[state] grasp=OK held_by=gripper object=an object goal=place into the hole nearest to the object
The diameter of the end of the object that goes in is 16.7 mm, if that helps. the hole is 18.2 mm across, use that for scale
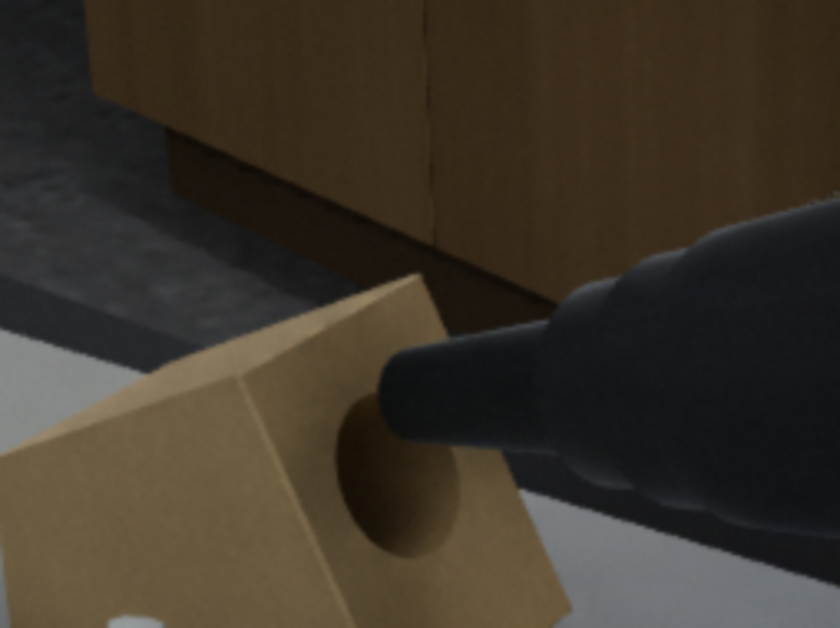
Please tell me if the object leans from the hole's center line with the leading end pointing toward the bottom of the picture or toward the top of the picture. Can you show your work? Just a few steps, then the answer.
Leading end at (415, 395)
50 mm back along its center line: (769, 375)
If it were straight, that would be at (798, 273)
The difference has a component of 89.4 px toward the bottom of the picture
At about 11.04 px/mm, that's 89.4 / 11.04 = 8.1 mm
Its rear end leans asin(8.1 / 50) = 9° that way, so its leading end points toward the top of the picture
Final answer: up

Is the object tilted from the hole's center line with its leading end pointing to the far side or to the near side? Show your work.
If it were straight, the object would be seen about 47° from end-on
It's seen about 39° from end-on
Its rear end leans 47 - 39 = 8° to the near side, so its leading end points to the far side
Final answer: far side

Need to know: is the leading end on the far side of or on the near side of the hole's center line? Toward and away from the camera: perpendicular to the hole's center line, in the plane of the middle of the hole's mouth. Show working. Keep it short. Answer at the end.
Leading end at (415, 395), hole at (398, 474)
Gap along the axis ≈ 6.9 mm
Pushed straight in, it lands at (369, 409)
Its miss has a component of 8.2 px to the near side
Scale that way ≈ 6.51 px/mm
Offset = 8.2 / 6.51 = 1.3 mm
Final answer: near side

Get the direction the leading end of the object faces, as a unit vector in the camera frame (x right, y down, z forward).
[-0.53, 0.09, 0.84]
